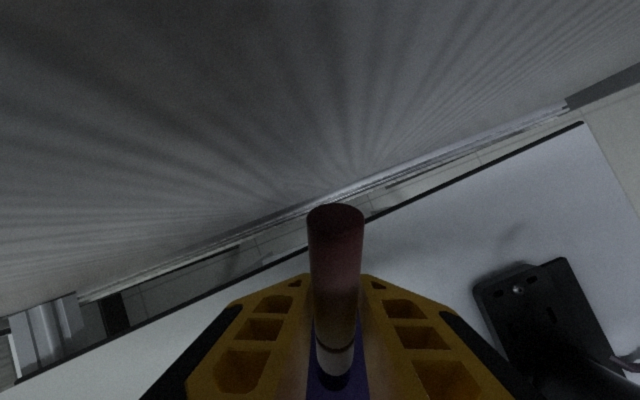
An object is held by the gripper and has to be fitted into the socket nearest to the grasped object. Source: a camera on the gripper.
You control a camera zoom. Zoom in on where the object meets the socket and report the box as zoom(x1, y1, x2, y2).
zoom(250, 200, 450, 400)
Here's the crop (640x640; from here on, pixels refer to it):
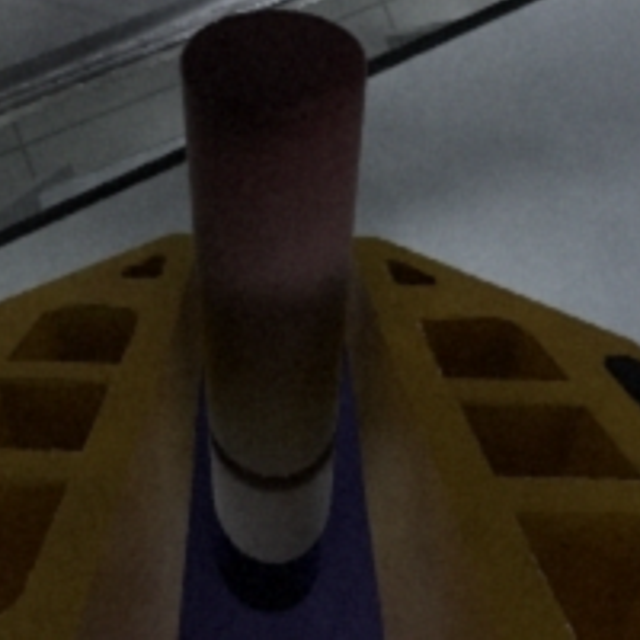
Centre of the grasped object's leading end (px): [271, 492]
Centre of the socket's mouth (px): [266, 540]
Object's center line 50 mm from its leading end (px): [272, 294]
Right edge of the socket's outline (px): [321, 558]
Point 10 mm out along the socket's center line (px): [271, 511]
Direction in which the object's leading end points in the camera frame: [0.03, 0.89, 0.46]
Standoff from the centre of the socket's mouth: 0.0205 m
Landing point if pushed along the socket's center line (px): [262, 552]

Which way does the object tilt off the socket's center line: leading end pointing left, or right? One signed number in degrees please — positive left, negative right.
-4

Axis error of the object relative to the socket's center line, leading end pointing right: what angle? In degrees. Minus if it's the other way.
+4

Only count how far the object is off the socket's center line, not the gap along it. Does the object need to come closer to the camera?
No.

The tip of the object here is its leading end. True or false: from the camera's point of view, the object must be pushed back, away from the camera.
True

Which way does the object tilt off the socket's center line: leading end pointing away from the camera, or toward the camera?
Away

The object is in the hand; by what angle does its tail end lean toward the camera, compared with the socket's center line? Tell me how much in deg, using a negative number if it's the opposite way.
+2
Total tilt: 5°
